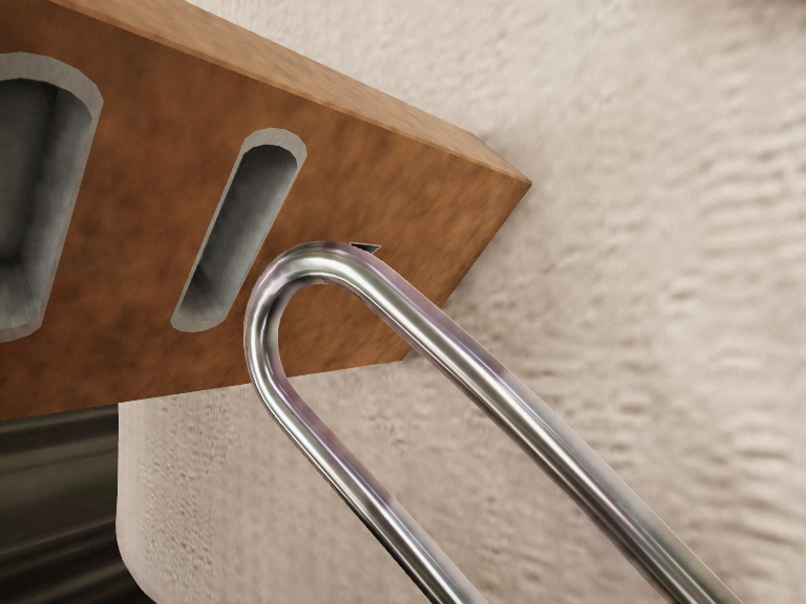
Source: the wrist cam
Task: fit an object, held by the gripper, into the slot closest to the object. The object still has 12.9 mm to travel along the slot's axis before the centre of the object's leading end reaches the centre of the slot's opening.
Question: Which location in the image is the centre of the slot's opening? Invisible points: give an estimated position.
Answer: [235, 242]

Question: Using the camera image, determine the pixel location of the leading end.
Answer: [259, 280]

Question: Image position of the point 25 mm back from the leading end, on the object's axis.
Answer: [378, 408]

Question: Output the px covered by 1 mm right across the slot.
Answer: 6.3

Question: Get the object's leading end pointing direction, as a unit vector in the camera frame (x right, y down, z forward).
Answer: [-0.69, -0.67, 0.26]

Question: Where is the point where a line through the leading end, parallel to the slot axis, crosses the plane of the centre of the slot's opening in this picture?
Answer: [223, 226]

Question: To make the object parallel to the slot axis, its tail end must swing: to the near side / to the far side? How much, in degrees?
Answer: Near side, 12°

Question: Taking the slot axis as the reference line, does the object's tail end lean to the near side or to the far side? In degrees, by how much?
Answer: Far side, 12°

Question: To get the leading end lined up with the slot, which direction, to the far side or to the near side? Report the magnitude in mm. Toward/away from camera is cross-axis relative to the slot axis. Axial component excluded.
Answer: Far side, 4.2 mm

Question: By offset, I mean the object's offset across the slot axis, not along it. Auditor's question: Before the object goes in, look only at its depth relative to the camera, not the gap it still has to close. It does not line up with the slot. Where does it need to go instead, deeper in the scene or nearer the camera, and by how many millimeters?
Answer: Deeper in the scene, 4.2 mm
